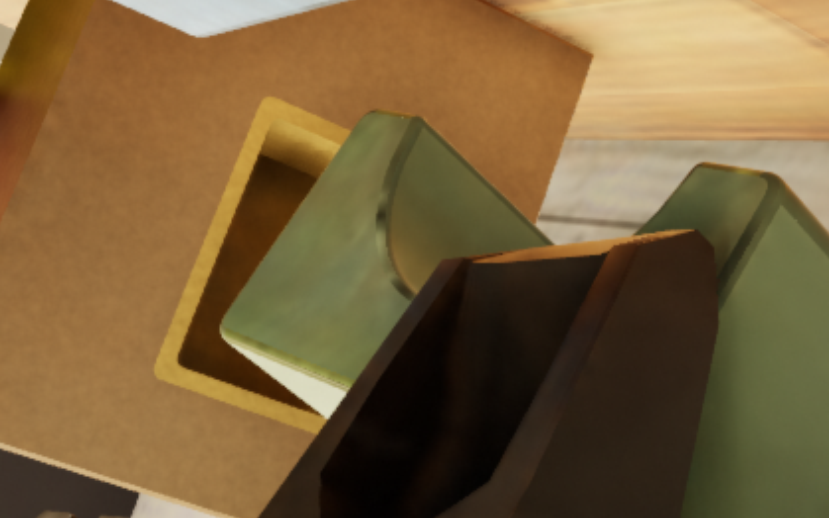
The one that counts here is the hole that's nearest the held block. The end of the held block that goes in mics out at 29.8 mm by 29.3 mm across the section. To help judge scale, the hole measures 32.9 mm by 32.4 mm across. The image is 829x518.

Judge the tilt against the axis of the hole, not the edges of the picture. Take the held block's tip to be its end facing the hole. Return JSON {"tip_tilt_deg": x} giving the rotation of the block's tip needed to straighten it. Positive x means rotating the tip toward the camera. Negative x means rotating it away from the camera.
{"tip_tilt_deg": -12}
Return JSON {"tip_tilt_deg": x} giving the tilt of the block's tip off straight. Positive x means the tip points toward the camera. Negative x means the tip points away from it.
{"tip_tilt_deg": 12}
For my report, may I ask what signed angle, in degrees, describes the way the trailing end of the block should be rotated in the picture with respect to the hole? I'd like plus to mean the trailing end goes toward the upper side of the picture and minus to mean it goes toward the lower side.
+5°
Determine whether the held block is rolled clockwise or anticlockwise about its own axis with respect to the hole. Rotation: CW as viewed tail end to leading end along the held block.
clockwise
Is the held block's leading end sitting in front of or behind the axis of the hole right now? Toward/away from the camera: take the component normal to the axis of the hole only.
in front
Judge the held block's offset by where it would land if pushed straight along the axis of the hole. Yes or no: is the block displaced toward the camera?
Yes
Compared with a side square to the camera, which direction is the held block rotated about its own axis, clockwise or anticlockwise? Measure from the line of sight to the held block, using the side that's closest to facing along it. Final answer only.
clockwise
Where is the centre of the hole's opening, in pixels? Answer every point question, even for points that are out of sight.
(340, 283)
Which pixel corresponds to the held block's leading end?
(379, 291)
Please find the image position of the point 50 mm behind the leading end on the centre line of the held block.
(708, 393)
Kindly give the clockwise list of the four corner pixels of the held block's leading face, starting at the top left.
(364, 104), (527, 257), (394, 471), (209, 330)
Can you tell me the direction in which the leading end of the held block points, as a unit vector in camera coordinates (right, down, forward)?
[-0.62, -0.07, 0.78]
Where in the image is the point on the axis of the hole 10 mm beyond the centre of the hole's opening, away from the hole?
(371, 288)
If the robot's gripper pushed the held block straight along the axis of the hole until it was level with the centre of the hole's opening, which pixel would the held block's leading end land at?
(288, 277)
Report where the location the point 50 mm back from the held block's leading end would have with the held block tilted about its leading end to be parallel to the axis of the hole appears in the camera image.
(621, 328)
